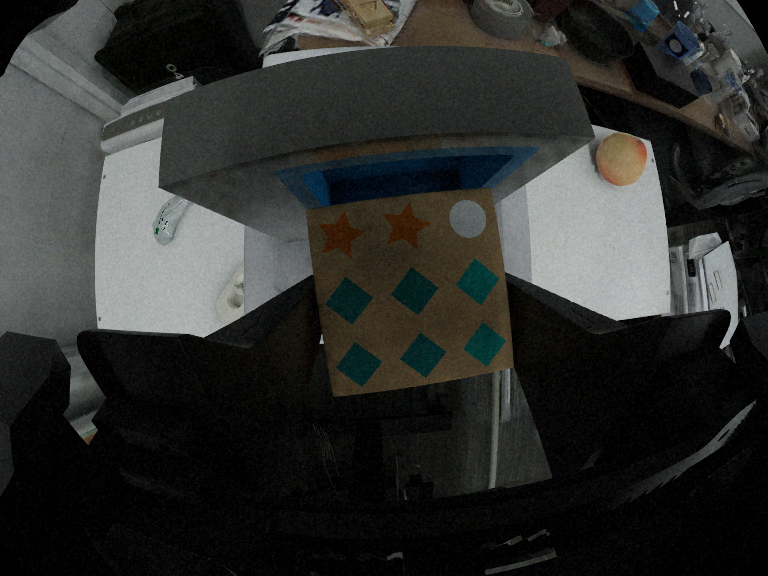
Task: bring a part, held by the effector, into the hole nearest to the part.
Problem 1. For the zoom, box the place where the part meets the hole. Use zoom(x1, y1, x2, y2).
zoom(170, 70, 580, 480)
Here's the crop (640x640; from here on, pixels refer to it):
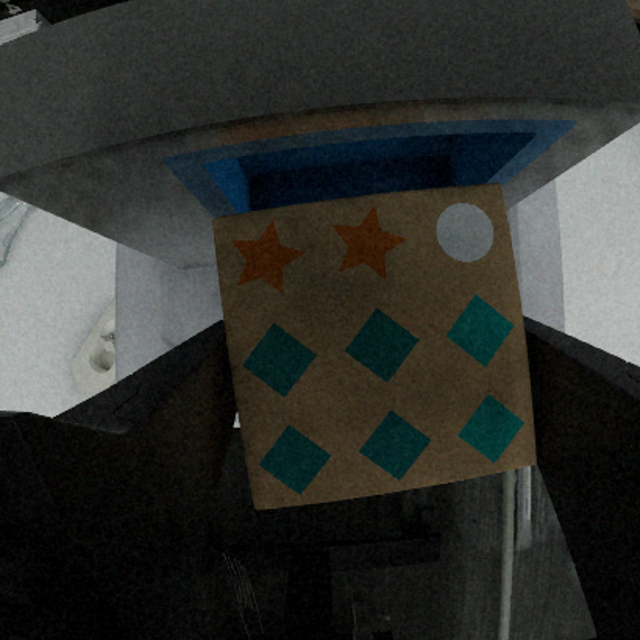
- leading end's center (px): [352, 224]
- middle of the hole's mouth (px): [364, 189]
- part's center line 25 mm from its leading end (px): [366, 324]
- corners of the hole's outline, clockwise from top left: [200, 163], [541, 131], [457, 209], [251, 233]
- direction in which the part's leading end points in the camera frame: [-0.13, -0.99, -0.02]
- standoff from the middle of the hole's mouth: 5.2 mm
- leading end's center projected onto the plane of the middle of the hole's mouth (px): [349, 204]

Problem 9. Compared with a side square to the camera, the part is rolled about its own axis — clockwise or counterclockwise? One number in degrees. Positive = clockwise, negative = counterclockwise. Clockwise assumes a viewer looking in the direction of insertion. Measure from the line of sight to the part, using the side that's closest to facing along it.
5

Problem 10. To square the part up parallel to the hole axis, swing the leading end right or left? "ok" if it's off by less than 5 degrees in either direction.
ok

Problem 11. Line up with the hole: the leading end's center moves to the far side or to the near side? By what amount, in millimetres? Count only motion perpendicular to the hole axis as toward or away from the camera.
near side, 11.5 mm

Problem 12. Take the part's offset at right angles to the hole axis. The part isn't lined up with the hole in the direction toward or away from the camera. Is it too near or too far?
Too far
